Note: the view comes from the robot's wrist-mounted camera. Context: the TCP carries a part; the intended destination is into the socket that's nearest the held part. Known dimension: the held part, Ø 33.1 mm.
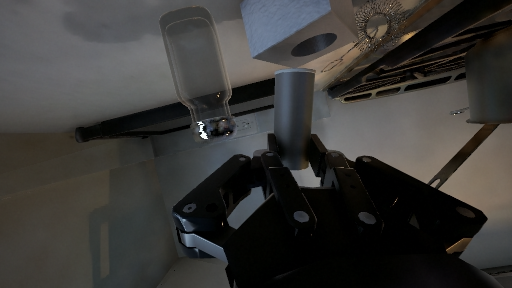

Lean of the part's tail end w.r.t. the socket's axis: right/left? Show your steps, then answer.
Leading end at [294, 71]
50 mm back along its center line: [291, 132]
If it were straight, that would be at [307, 131]
The difference has a component of 16.0 px left
At about 1.2 px/mm, that's 16.0 / 1.2 = 13.3 mm
Its tail end leans asin(13.3 / 50) = 15° that way, so its leading end points right
Answer: Left
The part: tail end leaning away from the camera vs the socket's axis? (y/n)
Yes
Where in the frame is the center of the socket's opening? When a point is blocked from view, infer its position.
[313, 46]
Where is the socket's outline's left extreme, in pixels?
[290, 54]
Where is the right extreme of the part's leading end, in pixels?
[316, 70]
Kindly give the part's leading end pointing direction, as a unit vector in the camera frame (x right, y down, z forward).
[0.01, -0.98, -0.21]
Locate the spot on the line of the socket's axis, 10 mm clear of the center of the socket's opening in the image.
[315, 58]
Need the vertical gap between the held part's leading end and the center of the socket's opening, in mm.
15.5 mm
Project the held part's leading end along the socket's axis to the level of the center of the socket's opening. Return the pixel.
[290, 52]
